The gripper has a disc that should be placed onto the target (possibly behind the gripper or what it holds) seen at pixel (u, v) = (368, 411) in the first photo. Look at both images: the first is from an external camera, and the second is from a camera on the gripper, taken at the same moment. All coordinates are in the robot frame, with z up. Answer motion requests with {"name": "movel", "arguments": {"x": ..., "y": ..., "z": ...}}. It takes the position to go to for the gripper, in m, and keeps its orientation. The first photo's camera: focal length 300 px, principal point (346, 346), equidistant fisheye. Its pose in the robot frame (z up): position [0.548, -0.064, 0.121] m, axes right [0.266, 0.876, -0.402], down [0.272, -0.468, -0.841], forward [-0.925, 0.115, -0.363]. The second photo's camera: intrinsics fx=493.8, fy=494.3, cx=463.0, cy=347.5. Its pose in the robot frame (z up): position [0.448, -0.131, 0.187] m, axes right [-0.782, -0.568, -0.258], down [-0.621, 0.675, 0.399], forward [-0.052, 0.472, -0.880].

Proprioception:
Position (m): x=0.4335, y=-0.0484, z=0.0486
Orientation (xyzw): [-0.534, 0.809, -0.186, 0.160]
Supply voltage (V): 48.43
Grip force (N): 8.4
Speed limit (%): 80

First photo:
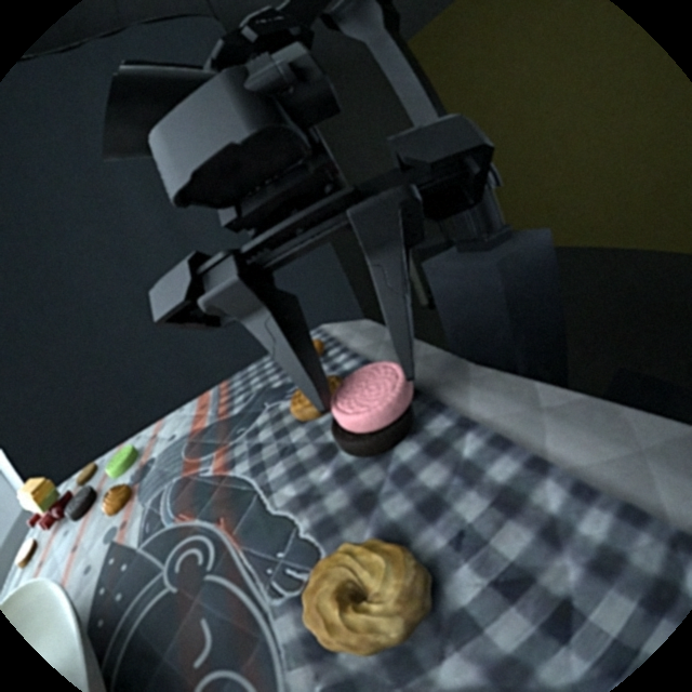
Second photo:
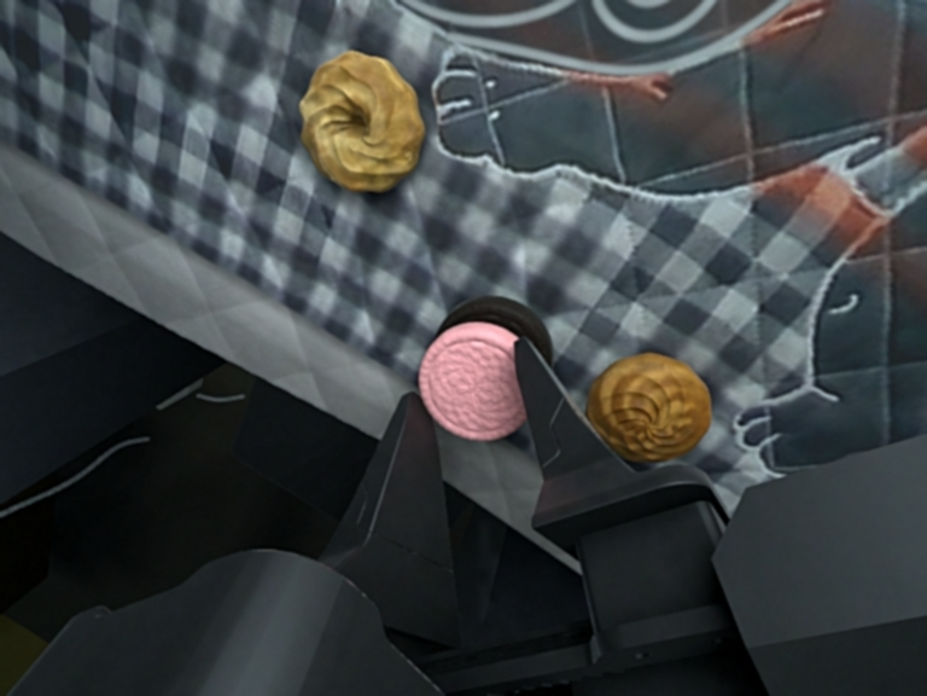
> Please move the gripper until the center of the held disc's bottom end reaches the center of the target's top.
{"name": "movel", "arguments": {"x": 0.4346, "y": -0.0537, "z": 0.0464}}
